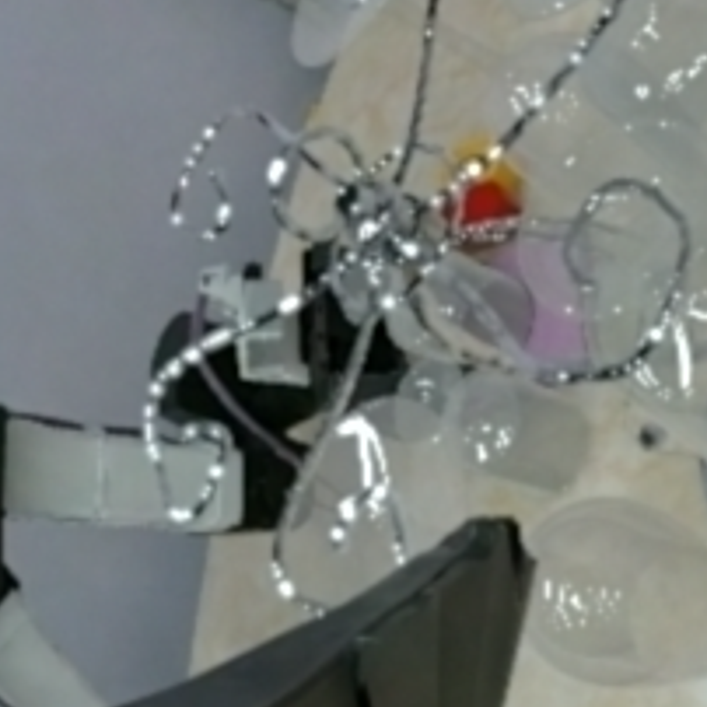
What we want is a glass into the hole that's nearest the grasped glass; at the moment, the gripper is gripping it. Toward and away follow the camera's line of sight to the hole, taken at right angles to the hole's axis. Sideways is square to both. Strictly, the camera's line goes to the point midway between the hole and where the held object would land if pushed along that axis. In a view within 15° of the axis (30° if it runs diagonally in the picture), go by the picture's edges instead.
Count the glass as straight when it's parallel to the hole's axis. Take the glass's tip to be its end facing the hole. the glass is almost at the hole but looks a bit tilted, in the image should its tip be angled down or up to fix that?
its tip should be angled down.
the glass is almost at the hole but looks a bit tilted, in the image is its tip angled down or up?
its tip is angled up.
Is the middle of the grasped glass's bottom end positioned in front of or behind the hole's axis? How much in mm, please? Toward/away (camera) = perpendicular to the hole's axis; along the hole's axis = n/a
Can't tell exactly from this view: probably between 7.0 mm in front and 8.0 mm behind. A closer look or another angle would help.
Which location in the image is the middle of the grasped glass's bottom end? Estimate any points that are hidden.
(493, 325)
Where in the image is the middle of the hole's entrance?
(495, 325)
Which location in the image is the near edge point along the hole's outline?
(527, 341)
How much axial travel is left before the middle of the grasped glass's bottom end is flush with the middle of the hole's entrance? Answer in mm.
Hard to tell at this size: roughly 0 to 27 mm. A closer look would help.
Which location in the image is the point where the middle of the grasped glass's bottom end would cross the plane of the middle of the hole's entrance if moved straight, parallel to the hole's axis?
(495, 326)
